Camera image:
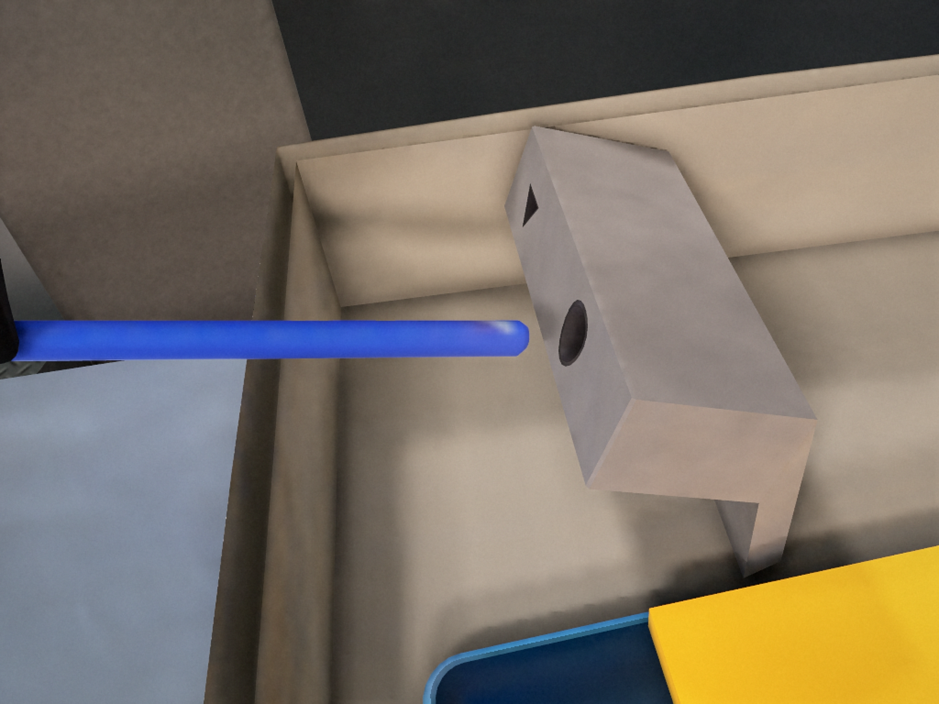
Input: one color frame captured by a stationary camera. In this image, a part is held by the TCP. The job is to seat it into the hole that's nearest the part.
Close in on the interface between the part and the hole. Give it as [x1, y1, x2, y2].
[290, 180, 600, 490]
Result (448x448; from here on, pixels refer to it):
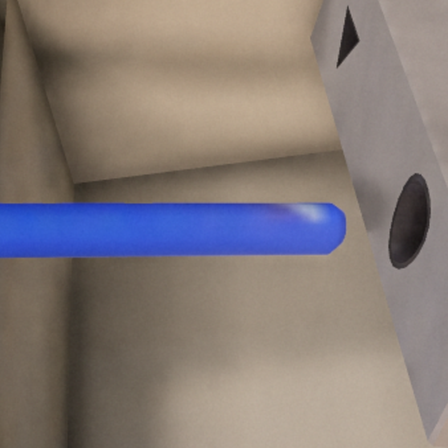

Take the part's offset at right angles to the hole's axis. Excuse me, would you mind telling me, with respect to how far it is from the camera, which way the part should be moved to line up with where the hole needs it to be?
Farther from the camera

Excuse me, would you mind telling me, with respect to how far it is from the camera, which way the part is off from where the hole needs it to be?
Too near the camera
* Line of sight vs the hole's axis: 68 degrees

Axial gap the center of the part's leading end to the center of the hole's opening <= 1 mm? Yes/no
No
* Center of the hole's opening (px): [408, 225]

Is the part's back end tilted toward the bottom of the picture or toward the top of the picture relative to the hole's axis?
Down

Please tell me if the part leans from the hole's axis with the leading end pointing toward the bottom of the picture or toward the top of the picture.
Up

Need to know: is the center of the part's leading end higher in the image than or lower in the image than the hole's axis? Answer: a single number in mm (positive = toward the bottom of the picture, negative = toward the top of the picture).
+2

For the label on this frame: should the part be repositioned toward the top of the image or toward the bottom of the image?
Top
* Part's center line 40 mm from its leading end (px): [29, 231]
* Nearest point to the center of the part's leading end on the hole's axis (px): [336, 215]

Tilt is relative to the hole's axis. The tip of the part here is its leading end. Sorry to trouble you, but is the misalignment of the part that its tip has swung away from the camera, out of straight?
No
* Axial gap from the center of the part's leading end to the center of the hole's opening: 10 mm
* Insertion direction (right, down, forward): [0.95, 0.11, 0.28]
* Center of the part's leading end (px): [344, 229]
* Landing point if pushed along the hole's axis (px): [417, 238]
